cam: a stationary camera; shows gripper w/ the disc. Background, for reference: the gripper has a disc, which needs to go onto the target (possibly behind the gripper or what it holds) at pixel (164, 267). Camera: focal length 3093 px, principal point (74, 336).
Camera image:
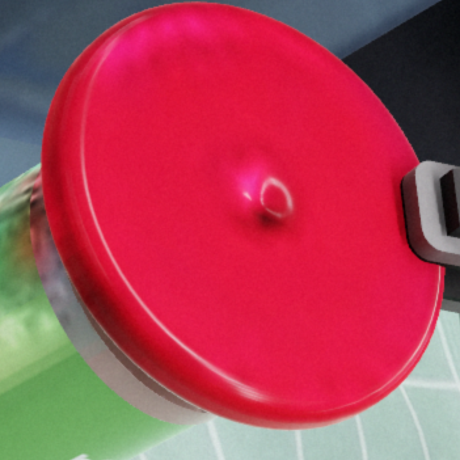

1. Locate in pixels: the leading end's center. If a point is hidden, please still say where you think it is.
(233, 223)
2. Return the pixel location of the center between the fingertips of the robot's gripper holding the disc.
(415, 232)
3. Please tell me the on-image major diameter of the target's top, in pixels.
312 px
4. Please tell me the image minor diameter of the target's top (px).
174 px
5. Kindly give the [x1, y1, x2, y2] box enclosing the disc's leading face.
[39, 24, 417, 431]
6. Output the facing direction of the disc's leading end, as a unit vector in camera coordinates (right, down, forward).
[-0.49, 0.39, 0.78]
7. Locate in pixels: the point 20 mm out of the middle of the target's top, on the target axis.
(232, 229)
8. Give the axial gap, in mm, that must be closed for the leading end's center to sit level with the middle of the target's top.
14.5 mm
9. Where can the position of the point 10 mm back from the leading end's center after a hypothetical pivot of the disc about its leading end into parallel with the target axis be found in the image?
(268, 203)
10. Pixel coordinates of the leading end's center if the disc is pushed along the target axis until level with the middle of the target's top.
(184, 251)
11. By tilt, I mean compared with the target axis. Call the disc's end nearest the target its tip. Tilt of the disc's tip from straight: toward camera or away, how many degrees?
Away, 15.5°
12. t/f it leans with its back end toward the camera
true
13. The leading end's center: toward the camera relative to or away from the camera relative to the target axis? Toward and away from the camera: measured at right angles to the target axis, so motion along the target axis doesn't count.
away
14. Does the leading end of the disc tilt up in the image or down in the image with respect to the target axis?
down
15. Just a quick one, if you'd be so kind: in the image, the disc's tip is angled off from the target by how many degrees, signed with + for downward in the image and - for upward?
+5.6°
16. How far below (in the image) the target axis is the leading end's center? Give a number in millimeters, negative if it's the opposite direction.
-1.0
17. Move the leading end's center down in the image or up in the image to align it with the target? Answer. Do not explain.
down
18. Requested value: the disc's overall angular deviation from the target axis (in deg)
16.4 deg
